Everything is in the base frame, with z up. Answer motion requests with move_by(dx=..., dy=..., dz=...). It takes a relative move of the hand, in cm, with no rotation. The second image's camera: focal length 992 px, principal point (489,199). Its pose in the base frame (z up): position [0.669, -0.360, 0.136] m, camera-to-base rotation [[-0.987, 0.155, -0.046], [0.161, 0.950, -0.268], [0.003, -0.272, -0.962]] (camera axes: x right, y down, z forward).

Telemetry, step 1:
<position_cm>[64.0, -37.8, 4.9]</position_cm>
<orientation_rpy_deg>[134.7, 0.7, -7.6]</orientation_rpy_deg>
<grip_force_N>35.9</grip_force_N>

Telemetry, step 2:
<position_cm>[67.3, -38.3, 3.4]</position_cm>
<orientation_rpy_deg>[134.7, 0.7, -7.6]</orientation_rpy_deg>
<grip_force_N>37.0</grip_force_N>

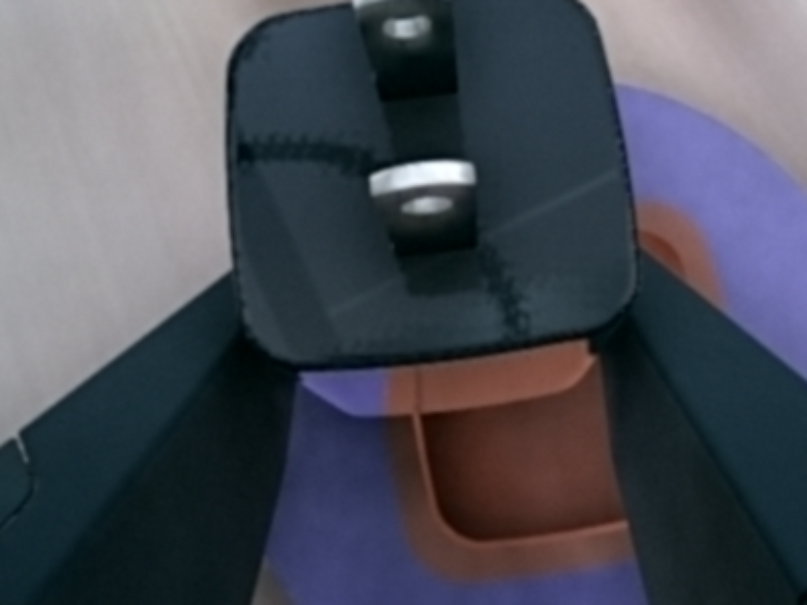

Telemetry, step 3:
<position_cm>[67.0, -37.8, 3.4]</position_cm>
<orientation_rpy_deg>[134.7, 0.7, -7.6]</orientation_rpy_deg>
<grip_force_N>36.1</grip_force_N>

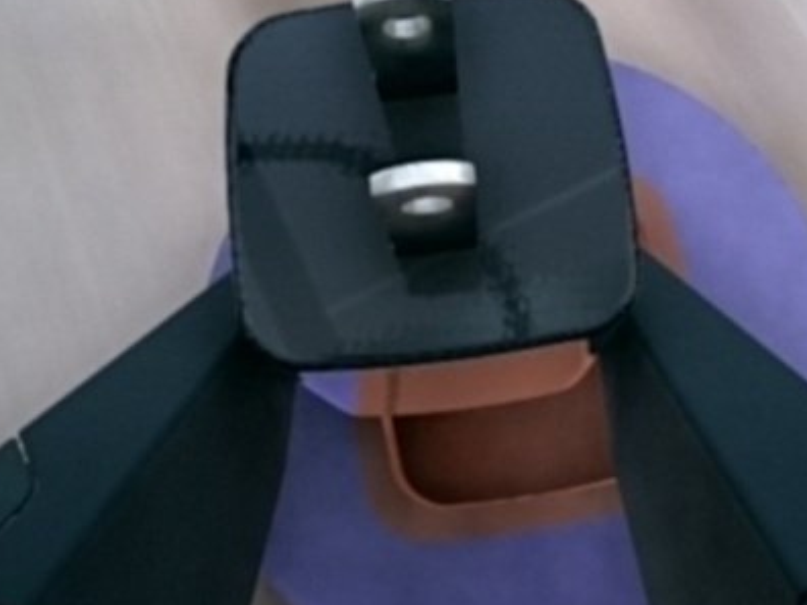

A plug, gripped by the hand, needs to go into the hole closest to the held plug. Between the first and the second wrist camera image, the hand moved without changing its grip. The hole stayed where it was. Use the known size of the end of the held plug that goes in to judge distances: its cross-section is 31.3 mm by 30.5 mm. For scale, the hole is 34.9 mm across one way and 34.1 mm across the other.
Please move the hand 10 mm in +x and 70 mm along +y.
move_by(dx=1.0, dy=7.0, dz=0.0)

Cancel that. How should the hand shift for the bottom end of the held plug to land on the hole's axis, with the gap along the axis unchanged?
move_by(dx=-0.7, dy=0.9, dz=0.0)
